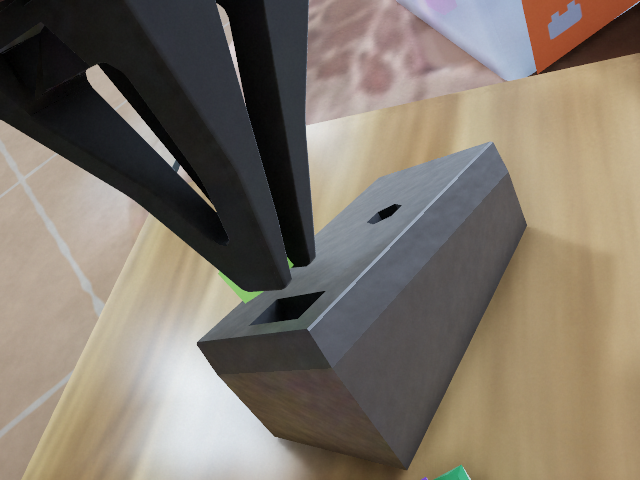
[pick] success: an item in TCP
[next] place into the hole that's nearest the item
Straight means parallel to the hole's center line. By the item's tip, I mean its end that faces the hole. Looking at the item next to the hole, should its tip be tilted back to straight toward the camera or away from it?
Its tip should be tilted back away from the camera.

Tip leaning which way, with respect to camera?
Toward the camera.

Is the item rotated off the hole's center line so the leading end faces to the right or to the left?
right

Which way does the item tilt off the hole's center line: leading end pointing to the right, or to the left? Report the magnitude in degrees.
right, 10.0 degrees

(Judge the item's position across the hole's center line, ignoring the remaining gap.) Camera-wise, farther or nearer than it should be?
Farther

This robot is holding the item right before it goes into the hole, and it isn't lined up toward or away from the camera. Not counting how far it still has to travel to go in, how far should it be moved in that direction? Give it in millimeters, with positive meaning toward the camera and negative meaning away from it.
+2.0 mm
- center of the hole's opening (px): (286, 308)
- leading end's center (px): (270, 283)
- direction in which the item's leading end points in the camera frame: [0.67, 0.74, 0.10]
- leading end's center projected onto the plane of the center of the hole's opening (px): (284, 306)
